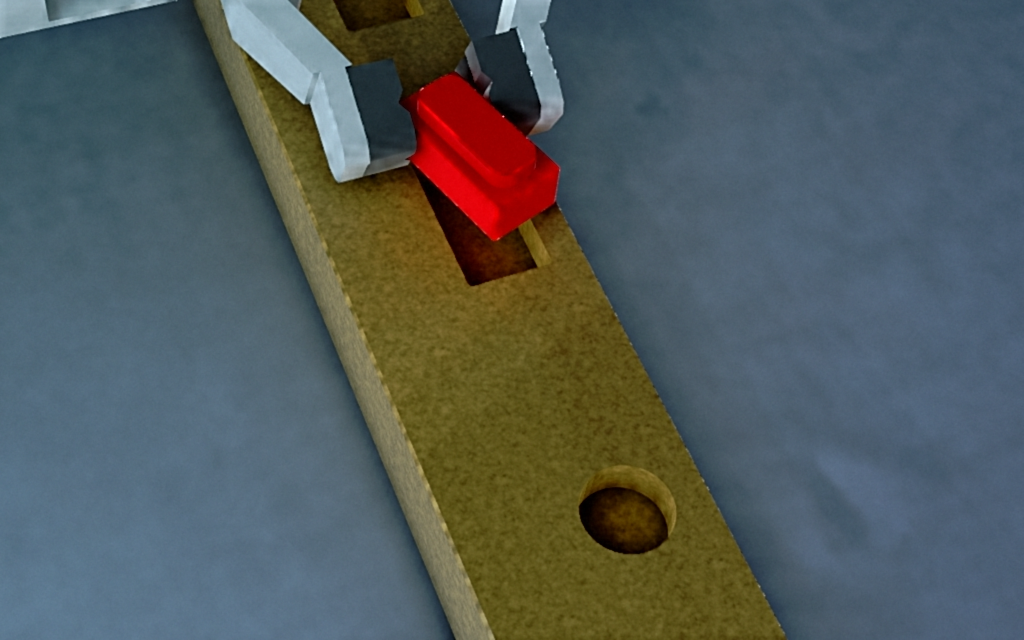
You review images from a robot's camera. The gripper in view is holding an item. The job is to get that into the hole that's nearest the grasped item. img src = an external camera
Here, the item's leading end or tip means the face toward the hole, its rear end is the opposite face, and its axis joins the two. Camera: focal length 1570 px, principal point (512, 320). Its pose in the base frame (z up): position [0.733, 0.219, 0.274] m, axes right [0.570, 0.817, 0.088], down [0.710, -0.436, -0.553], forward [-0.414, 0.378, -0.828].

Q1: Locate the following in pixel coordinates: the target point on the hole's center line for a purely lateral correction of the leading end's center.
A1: (482, 184)
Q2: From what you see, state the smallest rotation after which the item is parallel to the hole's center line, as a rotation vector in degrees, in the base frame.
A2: [0, 1, 0]
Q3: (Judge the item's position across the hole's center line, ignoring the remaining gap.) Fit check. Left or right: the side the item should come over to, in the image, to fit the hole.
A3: Right
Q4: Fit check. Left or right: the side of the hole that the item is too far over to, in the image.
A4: Left
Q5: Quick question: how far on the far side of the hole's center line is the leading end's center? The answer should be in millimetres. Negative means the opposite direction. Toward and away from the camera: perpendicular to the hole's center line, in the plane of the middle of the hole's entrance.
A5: 3.2
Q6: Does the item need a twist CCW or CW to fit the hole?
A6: It needs a 19° twist CW.
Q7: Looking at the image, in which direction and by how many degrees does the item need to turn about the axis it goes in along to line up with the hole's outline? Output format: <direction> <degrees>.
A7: clockwise 19
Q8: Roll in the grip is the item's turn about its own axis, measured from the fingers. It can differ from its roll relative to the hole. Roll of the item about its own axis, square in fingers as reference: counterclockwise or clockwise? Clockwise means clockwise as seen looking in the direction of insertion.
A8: Counterclockwise
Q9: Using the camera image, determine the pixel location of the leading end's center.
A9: (472, 170)
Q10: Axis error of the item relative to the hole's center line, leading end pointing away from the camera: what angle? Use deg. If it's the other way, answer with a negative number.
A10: -1
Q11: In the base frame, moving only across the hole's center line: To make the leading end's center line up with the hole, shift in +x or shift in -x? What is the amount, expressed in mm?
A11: +x, 3.9 mm
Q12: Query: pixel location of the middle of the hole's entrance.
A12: (479, 210)
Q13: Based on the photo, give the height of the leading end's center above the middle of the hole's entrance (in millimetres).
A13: 8.2 mm
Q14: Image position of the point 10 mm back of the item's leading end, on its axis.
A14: (475, 137)
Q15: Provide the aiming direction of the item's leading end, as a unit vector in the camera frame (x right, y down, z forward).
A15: [-0.08, 0.56, 0.82]
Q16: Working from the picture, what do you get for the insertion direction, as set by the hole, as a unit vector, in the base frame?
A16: [0.00, 0.00, -1.00]
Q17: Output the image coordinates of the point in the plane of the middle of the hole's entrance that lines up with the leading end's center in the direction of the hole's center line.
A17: (469, 196)
